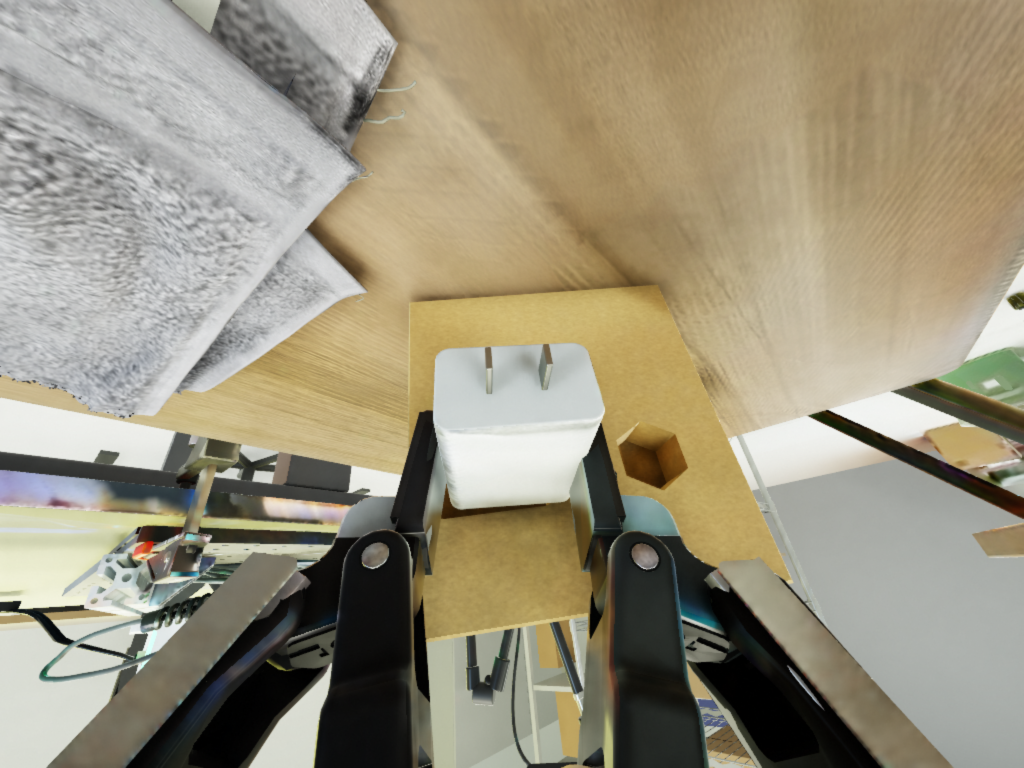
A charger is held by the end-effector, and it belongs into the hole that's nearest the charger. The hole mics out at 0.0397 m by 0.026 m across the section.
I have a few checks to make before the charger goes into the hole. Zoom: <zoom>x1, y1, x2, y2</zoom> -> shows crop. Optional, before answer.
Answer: <zoom>340, 260, 640, 560</zoom>
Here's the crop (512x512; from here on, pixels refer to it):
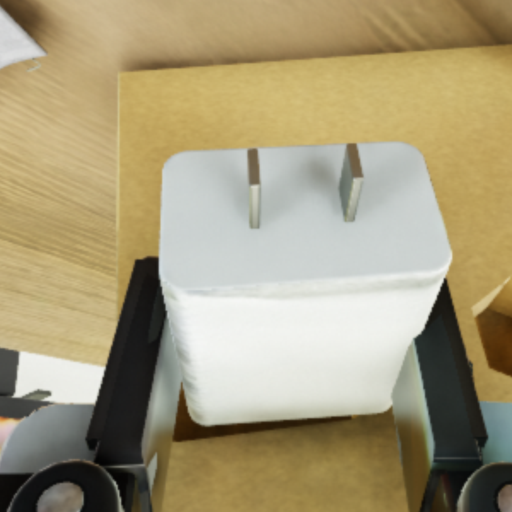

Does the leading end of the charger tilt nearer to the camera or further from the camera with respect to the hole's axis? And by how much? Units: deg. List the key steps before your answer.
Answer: Leading end at (287, 359)
50 mm back along its center line: (298, 198)
If it were straight, that would be at (300, 237)
The difference has a component of 39.8 px further from the camera
At about 6.79 px/mm, that's 39.8 / 6.79 = 5.9 mm
Its back end leans asin(5.9 / 50) = 7° that way, so its leading end points nearer to the camera
Answer: nearer, 7°

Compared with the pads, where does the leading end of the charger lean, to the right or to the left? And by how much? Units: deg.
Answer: right, 1°

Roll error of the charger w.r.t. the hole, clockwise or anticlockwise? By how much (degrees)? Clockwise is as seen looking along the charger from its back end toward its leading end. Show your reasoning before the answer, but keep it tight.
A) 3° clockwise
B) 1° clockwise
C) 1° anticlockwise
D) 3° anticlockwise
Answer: Across its leading end, its midline runs from (189, 366) to (383, 353)
Matched to the hole, that would run from (189, 371) to (383, 348)
So it's rolled about 3° clockwise
Answer: A

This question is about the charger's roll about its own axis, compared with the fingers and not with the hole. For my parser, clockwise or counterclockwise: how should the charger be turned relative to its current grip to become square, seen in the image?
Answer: clockwise

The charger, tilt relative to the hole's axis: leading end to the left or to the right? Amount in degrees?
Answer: 0°

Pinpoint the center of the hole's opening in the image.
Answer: (257, 363)

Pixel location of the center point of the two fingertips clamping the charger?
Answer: (289, 291)

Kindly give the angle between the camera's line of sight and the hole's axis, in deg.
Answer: 17°

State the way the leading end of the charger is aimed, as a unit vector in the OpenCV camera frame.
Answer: [-0.03, 0.61, 0.79]

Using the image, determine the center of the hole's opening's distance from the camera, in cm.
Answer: 12.9 cm

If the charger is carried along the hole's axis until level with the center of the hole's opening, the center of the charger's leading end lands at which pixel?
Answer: (287, 366)
